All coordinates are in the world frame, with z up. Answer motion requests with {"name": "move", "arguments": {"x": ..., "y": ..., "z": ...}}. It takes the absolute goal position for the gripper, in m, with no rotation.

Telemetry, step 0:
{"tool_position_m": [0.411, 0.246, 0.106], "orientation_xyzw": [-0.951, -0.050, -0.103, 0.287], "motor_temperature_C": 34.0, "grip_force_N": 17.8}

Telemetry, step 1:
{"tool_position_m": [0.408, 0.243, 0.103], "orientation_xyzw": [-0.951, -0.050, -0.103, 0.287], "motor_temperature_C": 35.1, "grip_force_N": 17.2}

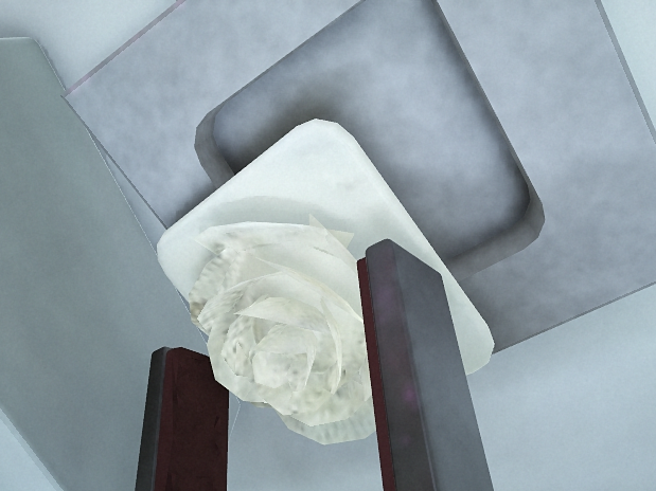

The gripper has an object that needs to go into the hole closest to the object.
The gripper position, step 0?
[0.411, 0.246, 0.106]
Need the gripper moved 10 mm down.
{"name": "move", "arguments": {"x": 0.408, "y": 0.243, "z": 0.093}}
